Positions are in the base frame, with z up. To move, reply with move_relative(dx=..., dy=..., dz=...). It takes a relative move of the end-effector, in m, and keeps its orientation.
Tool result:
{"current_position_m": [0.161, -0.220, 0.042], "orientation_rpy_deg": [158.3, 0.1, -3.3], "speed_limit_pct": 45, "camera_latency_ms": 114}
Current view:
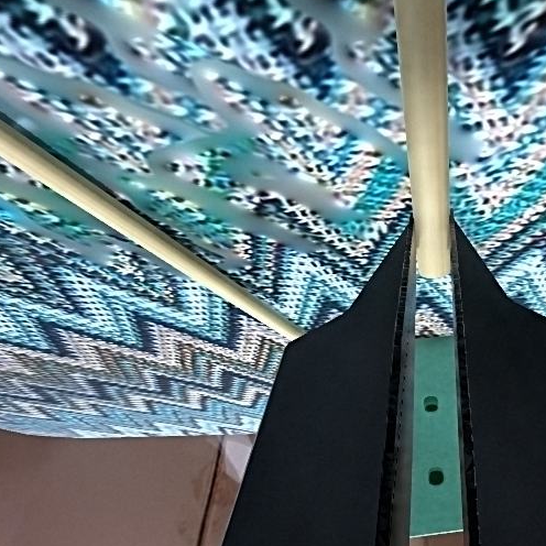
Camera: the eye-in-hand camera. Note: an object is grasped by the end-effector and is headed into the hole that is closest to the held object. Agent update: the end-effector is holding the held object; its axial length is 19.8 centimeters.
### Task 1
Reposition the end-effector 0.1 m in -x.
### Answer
move_relative(dx=-0.100, dy=0.000, dz=0.000)
